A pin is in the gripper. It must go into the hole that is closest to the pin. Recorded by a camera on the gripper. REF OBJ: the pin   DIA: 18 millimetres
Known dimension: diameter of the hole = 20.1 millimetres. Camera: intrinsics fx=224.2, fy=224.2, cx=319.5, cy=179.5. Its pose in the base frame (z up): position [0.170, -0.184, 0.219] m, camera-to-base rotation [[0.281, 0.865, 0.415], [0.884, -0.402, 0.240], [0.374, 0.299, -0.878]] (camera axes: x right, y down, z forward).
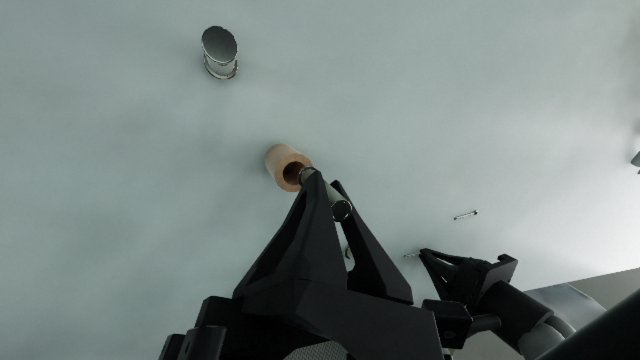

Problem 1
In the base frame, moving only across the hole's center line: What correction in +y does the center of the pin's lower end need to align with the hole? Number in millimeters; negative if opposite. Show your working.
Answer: Move right ≈ -6.8 mm, along [0.30, 0.95, 0.00]
Move down in the image ≈ 0.3 mm, along [0.95, -0.30, 0.00]
y: -6.8 × 0.95 + 0.3 × -0.3 = -6.6 mm
Answer: -6.6
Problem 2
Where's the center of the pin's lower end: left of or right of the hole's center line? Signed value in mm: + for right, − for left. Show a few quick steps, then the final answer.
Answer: Leading end at x=308, y=176, hole at x=295, y=173
Gap along the axis ≈ 12.8 mm
Pushed straight in, it lands at x=303, y=172
Its miss has a component of 8.1 px right
Scale that way ≈ 1.19 px/mm
Offset = 8.1 / 1.19 = 6.8 mm
Answer: 6.8
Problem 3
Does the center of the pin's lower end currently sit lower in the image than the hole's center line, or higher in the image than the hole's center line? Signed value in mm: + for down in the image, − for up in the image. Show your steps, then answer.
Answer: Leading end at x=308, y=176, hole at x=295, y=173
Gap along the axis ≈ 12.8 mm
Pushed straight in, it lands at x=303, y=172
Its miss has a component of 0.3 px up in the image
Scale that way ≈ 1.18 px/mm
Offset = 0.3 / 1.18 = 0.3 mm
Answer: -0.3
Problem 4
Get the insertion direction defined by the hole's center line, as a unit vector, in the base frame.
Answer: [0.00, 0.00, -1.00]
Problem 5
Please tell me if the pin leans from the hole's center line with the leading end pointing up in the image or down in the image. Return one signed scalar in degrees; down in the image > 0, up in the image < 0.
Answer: 1
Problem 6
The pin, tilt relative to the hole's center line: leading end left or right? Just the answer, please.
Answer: Right
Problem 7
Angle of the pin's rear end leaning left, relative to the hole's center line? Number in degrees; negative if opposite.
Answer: 4
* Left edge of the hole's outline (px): x=282, y=174
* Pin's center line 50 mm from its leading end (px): x=331, y=201
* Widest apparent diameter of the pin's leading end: 23 px
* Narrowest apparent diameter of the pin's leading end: 22 px
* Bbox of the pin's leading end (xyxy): [296, 165, 319, 187]
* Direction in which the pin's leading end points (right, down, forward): [-0.32, -0.30, 0.90]
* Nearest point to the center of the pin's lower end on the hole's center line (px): x=299, y=178
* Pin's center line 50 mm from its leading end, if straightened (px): x=336, y=201
